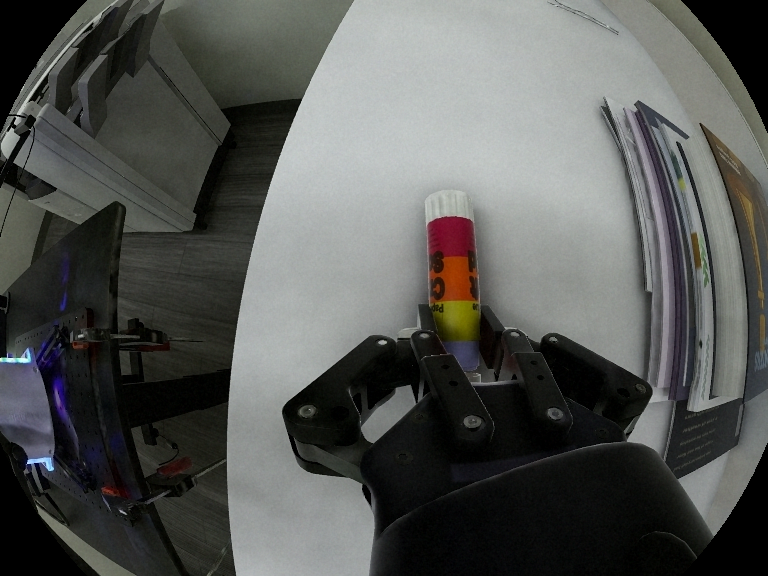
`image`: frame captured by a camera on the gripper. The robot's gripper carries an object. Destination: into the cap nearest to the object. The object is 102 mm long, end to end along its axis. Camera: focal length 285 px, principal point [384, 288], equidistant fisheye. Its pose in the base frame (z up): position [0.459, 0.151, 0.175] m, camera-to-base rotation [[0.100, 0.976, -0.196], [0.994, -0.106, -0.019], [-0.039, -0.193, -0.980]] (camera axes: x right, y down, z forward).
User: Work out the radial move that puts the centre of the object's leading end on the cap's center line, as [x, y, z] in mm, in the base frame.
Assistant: [0.0, 0.4, -1.5]

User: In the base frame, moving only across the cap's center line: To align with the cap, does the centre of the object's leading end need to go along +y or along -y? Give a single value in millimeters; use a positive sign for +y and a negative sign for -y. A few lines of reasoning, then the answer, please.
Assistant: Move right ≈ 0.1 mm, along [0.11, 0.97, 0.21]
Move farther from the camera ≈ 1.5 mm, along [0.02, 0.21, -0.98]
y: 0.1 × 0.97 + 1.5 × 0.21 = 0.4 mm
=> 0.4

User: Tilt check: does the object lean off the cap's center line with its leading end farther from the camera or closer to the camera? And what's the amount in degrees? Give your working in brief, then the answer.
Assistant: If it were straight, the object would be seen about 85° from end-on
It's seen about 84° from end-on
Its rear end leans 85 - 84 = 1° closer to the camera, so its leading end points farther from the camera
=> Farther, 1°

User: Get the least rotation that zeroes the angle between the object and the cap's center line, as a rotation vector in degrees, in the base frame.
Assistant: [0, 0, 0]

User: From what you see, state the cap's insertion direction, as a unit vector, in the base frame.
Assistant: [0.99, -0.11, 0.00]
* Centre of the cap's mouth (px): [455, 375]
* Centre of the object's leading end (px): [455, 369]
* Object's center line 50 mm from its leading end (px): [453, 281]
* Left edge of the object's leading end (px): [433, 369]
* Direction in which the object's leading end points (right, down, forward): [-0.01, 0.98, -0.19]
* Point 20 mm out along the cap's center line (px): [455, 339]
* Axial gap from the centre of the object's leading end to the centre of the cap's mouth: 3.3 mm
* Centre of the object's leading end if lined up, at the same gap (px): [455, 369]
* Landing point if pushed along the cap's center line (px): [455, 375]
